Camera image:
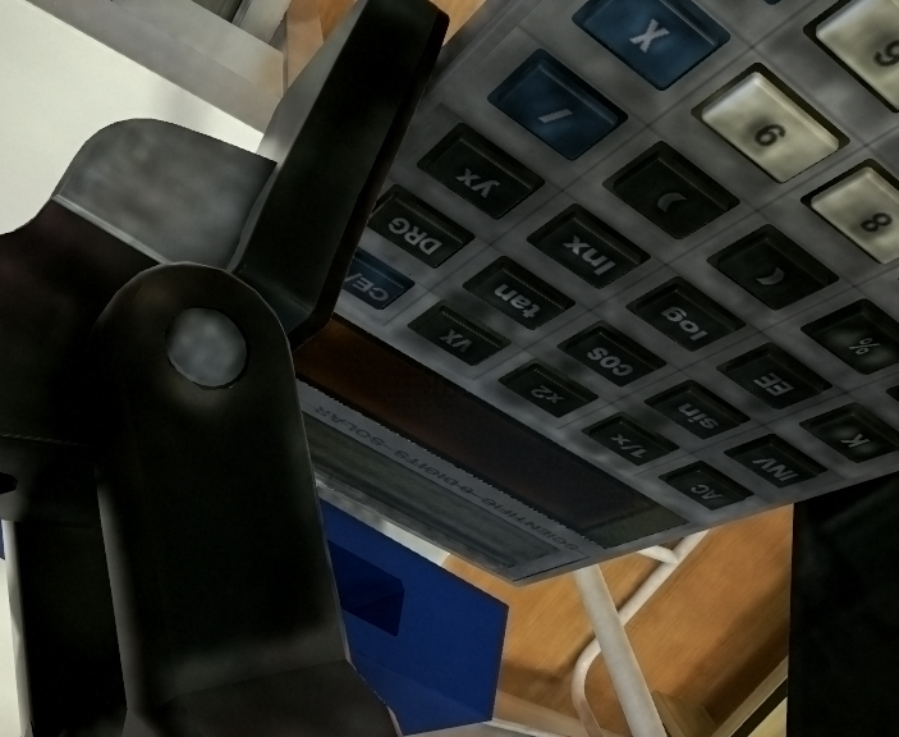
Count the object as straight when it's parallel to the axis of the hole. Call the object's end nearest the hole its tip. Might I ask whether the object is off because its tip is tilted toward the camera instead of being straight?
No
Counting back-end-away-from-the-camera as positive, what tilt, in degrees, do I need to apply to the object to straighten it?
6 degrees
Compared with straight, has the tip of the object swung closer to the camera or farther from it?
farther
